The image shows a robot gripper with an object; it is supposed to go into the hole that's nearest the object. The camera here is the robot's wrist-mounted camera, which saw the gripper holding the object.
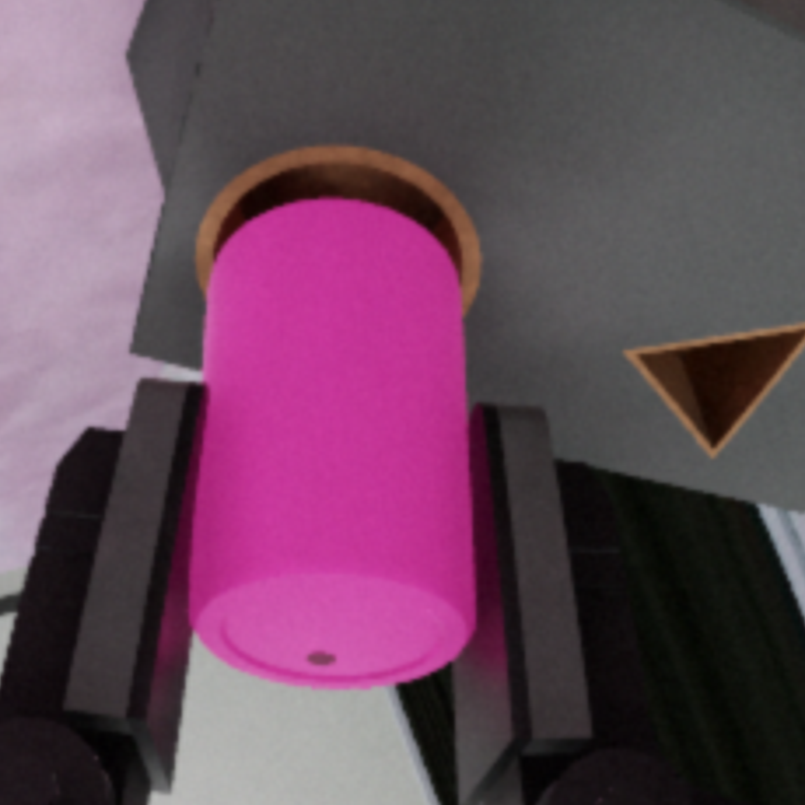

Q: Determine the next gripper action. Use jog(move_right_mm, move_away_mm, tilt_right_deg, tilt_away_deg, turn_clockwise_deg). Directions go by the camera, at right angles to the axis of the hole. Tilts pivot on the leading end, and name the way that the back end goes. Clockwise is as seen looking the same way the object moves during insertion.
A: jog(0.2, 0.0, 0, -5, 0)
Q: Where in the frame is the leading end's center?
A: (334, 297)
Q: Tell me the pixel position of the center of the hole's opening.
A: (337, 270)
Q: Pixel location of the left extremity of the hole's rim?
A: (213, 264)
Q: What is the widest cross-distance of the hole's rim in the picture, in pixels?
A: 249 px
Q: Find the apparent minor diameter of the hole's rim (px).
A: 198 px
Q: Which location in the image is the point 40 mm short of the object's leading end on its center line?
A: (323, 576)
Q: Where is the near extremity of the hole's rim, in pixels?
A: (343, 160)
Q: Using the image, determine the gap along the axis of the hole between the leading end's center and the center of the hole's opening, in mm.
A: 6.0 mm
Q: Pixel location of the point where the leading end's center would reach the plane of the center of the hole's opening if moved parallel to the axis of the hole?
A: (336, 270)
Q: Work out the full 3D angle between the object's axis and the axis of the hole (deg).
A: 5°
